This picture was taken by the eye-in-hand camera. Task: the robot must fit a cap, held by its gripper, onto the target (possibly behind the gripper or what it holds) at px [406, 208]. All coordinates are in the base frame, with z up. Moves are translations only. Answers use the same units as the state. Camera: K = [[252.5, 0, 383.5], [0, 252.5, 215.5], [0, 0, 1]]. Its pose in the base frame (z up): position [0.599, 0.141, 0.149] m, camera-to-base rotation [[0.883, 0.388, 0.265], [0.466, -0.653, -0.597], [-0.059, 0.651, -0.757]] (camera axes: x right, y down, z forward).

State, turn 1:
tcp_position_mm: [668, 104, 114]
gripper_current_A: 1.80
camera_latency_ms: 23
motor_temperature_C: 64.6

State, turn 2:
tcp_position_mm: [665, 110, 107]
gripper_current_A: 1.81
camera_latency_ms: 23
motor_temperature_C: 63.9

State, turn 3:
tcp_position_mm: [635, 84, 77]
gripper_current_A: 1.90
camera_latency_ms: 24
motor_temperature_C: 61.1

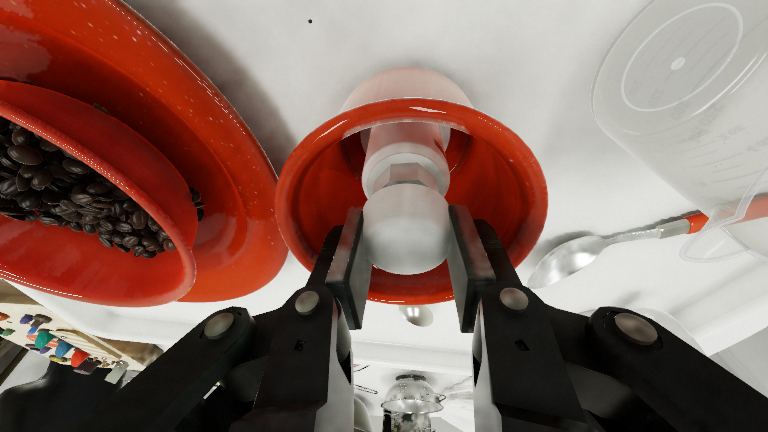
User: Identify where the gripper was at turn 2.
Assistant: [665, 110, 107]
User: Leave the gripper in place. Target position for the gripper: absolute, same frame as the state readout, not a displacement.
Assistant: [635, 84, 77]
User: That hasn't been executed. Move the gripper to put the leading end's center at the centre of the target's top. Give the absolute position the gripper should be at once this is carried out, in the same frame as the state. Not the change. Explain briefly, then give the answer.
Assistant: Now at [635, 84, 77]
Move by [-1, 1, -3]
x: 635 - 1 = 634
y: 84 + 1 = 85
z: 77 - 3 = 74
=> [634, 85, 74]
